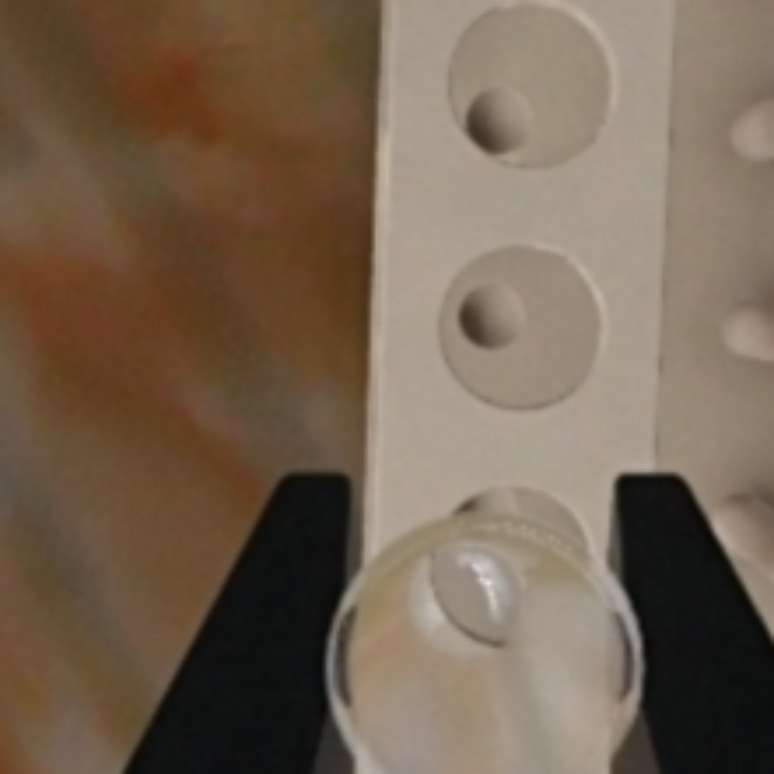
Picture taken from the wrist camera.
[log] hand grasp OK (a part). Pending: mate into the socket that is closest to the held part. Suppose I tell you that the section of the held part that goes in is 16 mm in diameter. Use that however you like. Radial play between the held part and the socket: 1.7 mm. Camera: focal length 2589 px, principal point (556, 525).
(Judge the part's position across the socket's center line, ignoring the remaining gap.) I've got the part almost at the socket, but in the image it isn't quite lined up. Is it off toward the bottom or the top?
bottom

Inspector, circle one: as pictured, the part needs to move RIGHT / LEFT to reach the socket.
Right

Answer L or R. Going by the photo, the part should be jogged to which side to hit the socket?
R

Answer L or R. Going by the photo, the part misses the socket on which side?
L

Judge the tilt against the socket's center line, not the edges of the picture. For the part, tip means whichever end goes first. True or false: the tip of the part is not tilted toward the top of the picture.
True

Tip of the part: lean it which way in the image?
Left

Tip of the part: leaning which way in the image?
Right
